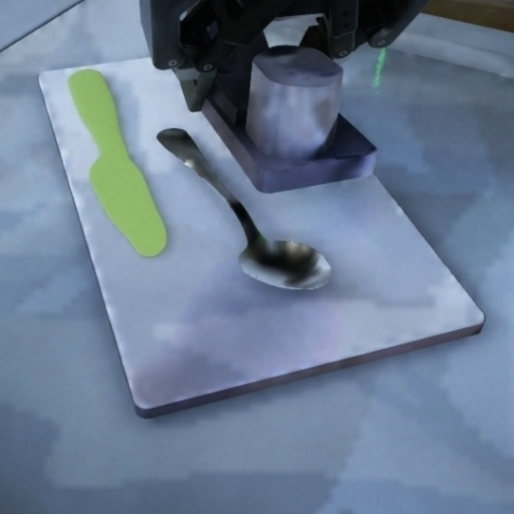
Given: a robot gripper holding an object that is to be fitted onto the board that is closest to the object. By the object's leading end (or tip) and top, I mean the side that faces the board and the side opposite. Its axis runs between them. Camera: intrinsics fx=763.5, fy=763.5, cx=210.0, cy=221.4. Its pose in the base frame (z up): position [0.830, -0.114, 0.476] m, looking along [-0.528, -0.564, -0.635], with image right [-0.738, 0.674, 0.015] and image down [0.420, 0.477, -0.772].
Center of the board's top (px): (220, 170)
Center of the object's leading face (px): (259, 113)
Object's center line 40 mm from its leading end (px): (267, 38)
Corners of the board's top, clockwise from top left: (36, 71), (266, 40), (497, 319), (137, 409)
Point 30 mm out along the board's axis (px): (222, 122)
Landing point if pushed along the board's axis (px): (256, 165)
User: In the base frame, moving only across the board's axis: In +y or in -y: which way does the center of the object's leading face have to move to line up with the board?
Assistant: -y
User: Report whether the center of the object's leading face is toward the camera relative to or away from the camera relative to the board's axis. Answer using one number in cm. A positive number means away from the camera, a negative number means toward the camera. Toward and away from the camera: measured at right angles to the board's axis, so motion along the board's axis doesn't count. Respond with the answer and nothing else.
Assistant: 0.61
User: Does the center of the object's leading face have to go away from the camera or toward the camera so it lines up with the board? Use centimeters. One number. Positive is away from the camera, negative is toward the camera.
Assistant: -0.61
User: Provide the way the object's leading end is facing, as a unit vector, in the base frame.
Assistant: [0.09, 0.03, -1.00]
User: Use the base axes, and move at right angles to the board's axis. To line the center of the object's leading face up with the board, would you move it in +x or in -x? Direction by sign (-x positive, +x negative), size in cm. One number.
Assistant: -1.74
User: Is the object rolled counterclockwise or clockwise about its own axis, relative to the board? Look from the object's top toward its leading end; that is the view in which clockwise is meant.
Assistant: Counterclockwise
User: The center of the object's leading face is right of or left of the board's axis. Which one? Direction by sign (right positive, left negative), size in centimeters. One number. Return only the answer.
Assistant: 1.87
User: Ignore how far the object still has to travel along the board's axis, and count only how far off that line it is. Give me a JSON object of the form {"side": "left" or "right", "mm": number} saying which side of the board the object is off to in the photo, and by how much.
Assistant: {"side": "right", "mm": 18.7}
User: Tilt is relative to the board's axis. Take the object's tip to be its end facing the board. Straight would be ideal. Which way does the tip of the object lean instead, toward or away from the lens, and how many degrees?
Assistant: Toward the lens, 5°
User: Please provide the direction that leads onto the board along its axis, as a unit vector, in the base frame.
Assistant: [0.00, 0.00, -1.00]
